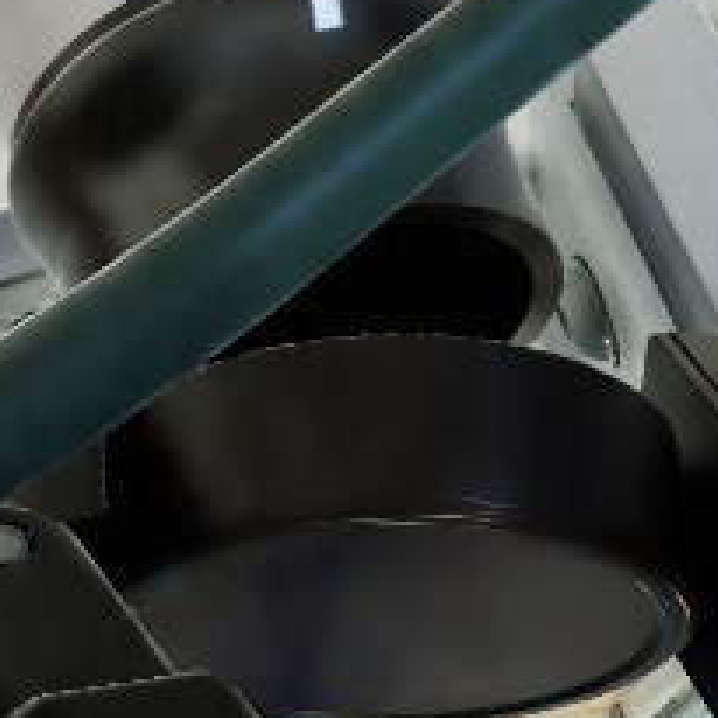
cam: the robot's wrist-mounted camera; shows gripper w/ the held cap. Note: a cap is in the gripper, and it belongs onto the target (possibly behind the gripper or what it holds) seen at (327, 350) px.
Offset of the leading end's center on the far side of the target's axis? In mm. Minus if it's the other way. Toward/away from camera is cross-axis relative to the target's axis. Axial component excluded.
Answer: 0
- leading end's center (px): (377, 470)
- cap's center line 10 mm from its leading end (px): (385, 588)
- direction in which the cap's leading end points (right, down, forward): [0.06, -0.85, 0.53]
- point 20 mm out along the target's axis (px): (407, 568)
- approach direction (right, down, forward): [-0.20, -0.81, 0.55]
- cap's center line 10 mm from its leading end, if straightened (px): (419, 584)
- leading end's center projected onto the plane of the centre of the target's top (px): (331, 346)
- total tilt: 15 deg
